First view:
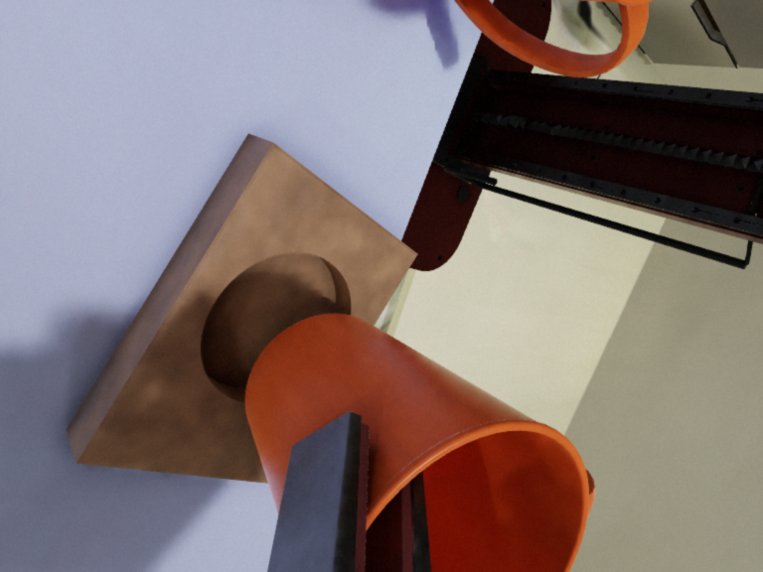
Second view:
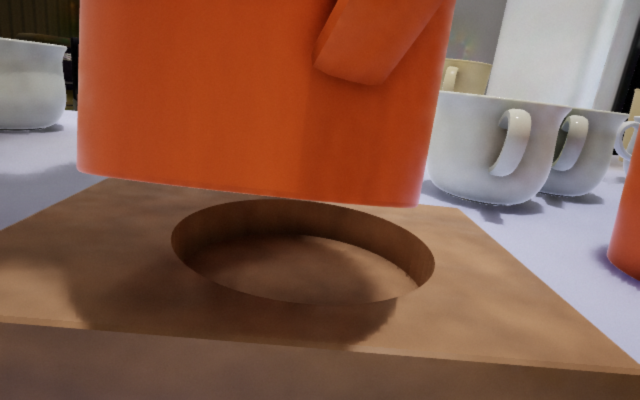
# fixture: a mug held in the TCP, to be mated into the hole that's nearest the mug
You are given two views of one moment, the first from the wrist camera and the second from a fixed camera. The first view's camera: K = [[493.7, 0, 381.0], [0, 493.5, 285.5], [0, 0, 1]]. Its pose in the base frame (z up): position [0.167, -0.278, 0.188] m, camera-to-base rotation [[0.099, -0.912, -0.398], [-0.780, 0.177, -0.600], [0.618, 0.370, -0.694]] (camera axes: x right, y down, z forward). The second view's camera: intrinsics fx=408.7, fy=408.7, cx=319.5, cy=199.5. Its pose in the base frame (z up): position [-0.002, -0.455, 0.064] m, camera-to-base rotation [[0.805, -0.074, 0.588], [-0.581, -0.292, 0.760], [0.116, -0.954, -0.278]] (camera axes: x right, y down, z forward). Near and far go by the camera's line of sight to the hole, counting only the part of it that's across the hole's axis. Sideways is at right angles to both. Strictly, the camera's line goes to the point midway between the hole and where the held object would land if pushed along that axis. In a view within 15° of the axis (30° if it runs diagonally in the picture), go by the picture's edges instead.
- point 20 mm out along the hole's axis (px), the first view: (307, 352)
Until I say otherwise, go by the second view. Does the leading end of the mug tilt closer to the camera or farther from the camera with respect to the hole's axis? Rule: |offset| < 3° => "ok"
closer
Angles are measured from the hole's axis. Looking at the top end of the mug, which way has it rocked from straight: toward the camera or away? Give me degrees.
Away from the camera, 14°
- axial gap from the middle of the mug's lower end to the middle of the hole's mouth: 18.1 mm
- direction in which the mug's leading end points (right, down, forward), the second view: [-0.11, 0.99, 0.03]
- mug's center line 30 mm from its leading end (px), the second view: (272, 50)
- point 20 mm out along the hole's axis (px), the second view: (313, 167)
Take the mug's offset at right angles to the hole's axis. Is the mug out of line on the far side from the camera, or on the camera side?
On the camera side, 20.6 mm.
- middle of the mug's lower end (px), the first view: (323, 387)
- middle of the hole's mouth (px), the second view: (305, 237)
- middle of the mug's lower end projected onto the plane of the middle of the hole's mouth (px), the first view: (302, 367)
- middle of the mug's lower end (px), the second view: (257, 189)
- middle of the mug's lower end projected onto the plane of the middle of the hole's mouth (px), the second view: (252, 265)
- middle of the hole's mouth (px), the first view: (283, 330)
